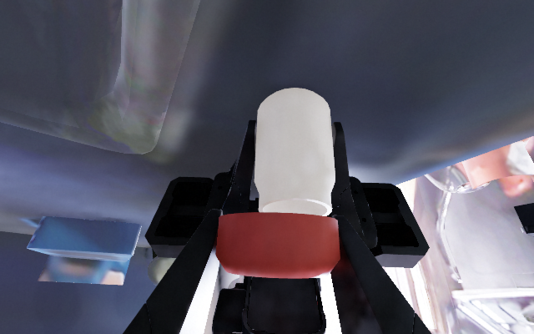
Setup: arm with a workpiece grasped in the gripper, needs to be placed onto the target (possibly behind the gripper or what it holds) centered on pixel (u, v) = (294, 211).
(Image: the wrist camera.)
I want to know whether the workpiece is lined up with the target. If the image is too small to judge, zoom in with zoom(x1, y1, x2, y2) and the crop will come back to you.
zoom(160, 80, 400, 320)
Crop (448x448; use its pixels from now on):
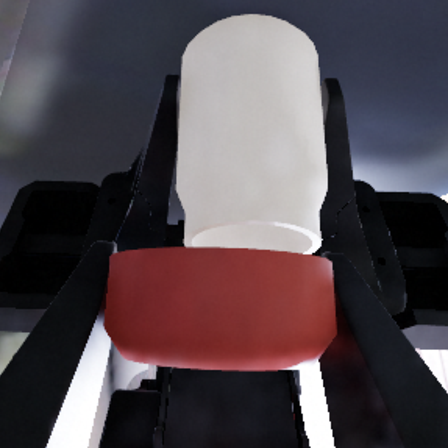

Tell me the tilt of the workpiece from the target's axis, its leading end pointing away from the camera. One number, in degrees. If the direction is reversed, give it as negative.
-9

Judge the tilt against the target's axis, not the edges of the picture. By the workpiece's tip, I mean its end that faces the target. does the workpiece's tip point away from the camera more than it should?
no

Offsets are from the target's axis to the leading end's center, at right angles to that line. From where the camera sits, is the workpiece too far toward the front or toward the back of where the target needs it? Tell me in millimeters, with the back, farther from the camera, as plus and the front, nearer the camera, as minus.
-23 mm
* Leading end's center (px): [219, 262]
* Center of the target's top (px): [251, 245]
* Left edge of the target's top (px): [183, 243]
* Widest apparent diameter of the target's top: 137 px
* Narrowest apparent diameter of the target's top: 42 px
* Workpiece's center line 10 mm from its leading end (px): [218, 317]
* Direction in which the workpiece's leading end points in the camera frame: [0.03, -0.94, 0.33]
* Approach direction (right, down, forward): [0.04, -0.88, 0.47]
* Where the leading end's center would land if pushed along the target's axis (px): [220, 210]
